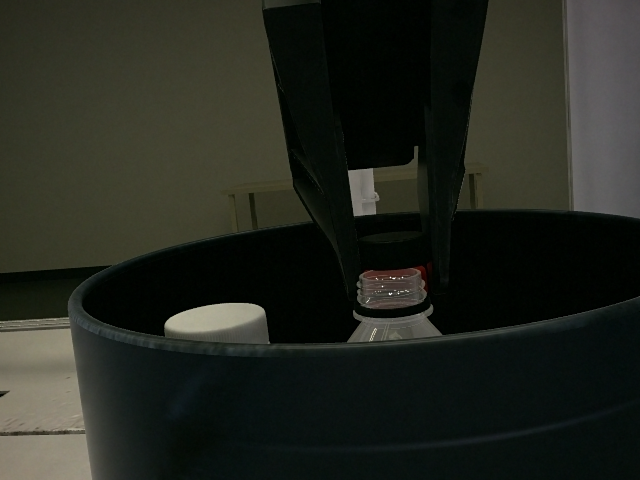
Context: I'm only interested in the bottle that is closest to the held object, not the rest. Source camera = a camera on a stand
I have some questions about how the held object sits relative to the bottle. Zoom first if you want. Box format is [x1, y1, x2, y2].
[330, 180, 460, 310]
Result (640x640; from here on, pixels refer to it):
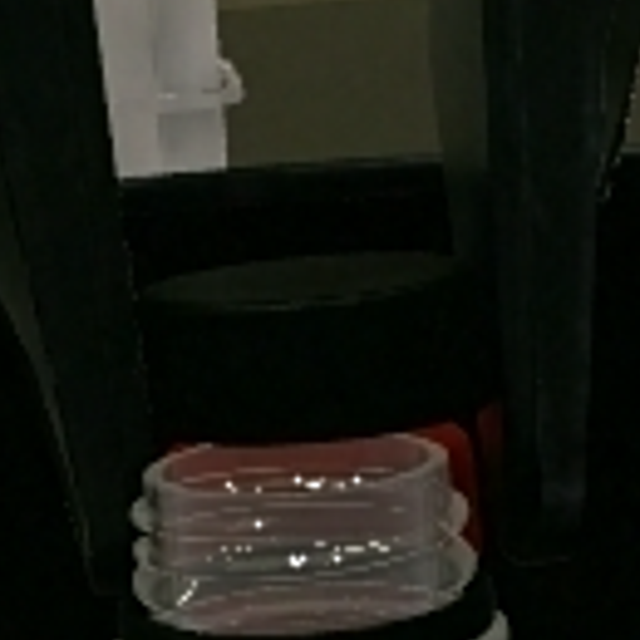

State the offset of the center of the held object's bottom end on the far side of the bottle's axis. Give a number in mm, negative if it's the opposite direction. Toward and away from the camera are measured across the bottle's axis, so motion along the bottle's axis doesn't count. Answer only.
12

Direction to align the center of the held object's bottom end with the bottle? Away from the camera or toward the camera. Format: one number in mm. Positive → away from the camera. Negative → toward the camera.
-12

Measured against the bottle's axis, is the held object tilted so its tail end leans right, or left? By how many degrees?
left, 0.5 deg

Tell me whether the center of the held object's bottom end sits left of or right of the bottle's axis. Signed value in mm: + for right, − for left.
2

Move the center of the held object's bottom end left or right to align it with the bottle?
left

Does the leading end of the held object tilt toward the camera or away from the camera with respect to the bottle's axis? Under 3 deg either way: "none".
none
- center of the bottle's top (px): (294, 461)
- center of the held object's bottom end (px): (318, 411)
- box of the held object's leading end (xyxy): [141, 378, 496, 447]
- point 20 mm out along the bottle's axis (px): (274, 218)
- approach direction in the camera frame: [0.10, 0.98, 0.16]
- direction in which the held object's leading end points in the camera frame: [0.10, 0.99, 0.13]
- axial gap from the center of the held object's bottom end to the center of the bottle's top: 1 mm
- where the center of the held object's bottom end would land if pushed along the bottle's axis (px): (319, 428)
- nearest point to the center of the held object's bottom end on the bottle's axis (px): (292, 443)
